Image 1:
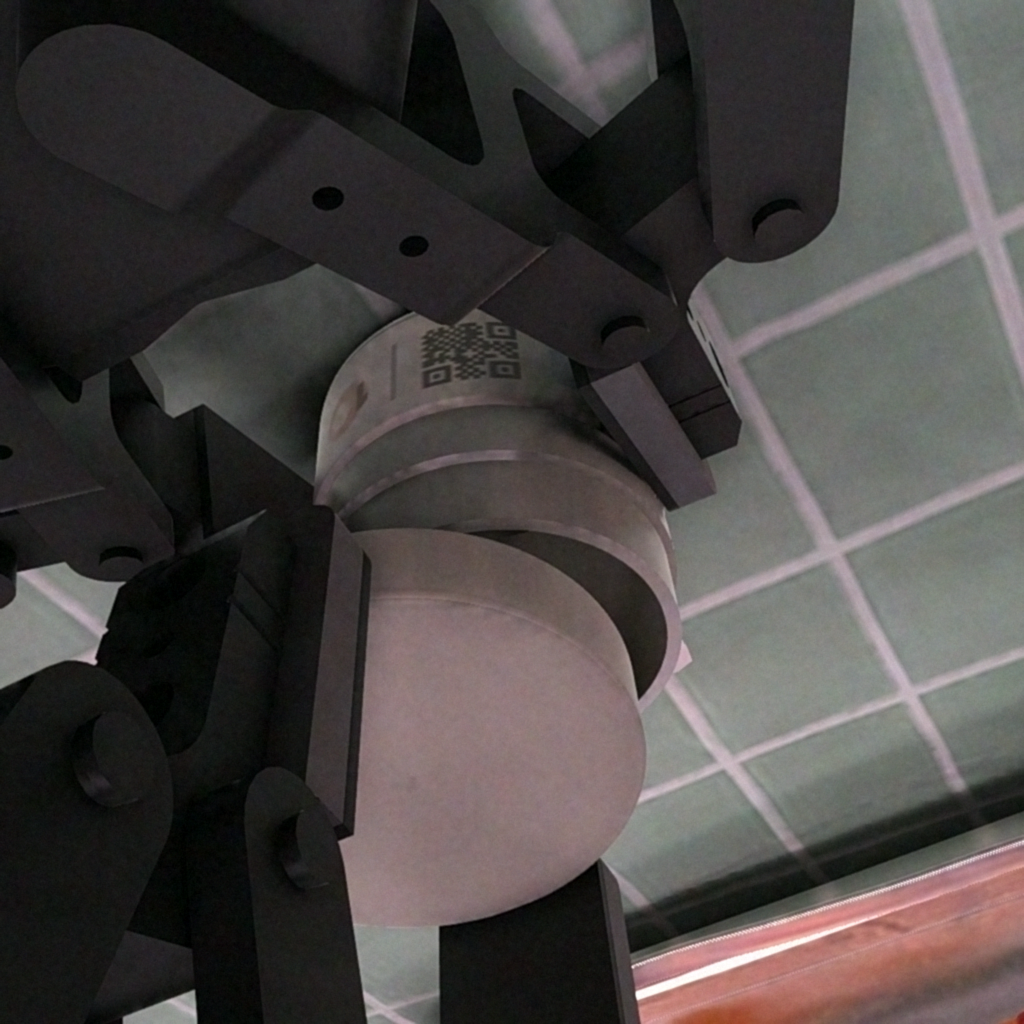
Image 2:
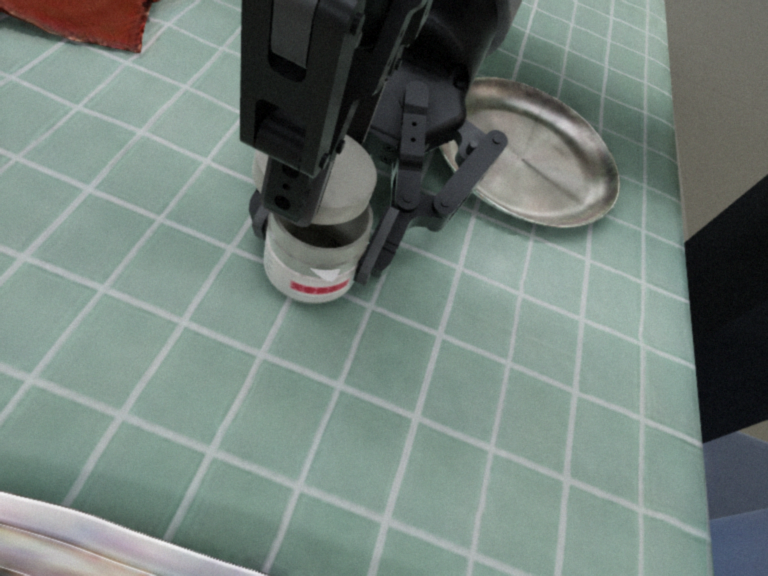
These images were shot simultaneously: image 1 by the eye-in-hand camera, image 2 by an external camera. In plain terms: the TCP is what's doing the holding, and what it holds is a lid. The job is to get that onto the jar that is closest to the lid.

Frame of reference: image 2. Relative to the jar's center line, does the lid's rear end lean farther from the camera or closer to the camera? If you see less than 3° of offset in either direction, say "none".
farther
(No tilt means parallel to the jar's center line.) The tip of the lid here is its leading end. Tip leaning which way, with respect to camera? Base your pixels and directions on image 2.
Toward the camera.
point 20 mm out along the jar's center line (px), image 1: (508, 791)
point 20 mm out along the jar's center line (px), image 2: (331, 179)
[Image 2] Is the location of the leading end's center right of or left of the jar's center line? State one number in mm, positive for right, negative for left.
-8
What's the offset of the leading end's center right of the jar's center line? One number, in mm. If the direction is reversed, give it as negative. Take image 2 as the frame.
-8
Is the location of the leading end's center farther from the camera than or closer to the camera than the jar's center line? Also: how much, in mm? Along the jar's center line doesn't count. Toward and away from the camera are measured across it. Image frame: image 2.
farther, 8 mm
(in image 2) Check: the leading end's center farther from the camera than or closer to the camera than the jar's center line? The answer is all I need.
farther
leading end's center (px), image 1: (408, 708)
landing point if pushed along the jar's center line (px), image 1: (408, 653)
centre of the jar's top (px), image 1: (497, 654)
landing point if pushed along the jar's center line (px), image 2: (310, 193)
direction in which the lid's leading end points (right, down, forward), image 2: [-0.32, 0.58, 0.75]
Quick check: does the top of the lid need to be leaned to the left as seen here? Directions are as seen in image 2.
Yes.
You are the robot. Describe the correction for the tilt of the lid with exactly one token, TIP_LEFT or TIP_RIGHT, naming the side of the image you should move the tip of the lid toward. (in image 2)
TIP_RIGHT
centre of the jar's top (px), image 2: (323, 210)
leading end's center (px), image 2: (312, 180)
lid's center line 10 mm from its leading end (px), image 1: (407, 773)
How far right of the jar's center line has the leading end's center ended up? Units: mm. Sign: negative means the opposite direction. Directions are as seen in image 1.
-11
